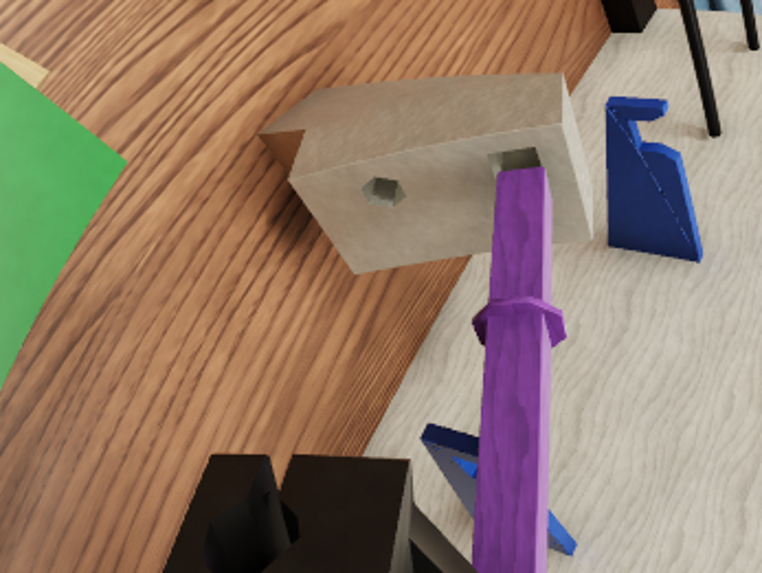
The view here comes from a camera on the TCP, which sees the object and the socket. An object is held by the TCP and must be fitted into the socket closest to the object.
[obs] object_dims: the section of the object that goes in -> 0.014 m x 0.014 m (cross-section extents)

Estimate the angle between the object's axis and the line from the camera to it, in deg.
42

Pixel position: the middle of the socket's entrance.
(517, 168)

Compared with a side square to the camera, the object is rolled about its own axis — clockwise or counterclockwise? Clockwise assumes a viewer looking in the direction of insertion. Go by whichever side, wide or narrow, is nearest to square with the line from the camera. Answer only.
Counterclockwise

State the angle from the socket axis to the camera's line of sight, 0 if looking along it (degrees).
41

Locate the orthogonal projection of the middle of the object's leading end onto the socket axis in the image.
(515, 185)

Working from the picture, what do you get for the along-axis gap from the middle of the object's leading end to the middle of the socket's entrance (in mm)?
8.3

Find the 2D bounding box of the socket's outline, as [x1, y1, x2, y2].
[486, 146, 546, 188]

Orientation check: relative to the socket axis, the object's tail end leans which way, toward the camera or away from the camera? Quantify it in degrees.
0°

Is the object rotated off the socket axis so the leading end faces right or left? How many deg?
1° left

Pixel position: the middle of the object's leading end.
(525, 185)

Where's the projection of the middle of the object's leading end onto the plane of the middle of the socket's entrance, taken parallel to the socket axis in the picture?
(526, 168)

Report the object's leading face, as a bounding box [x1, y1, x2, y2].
[497, 166, 552, 204]

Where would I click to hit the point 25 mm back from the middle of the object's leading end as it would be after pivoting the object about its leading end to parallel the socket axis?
(521, 244)

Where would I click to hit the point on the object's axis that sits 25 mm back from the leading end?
(523, 243)
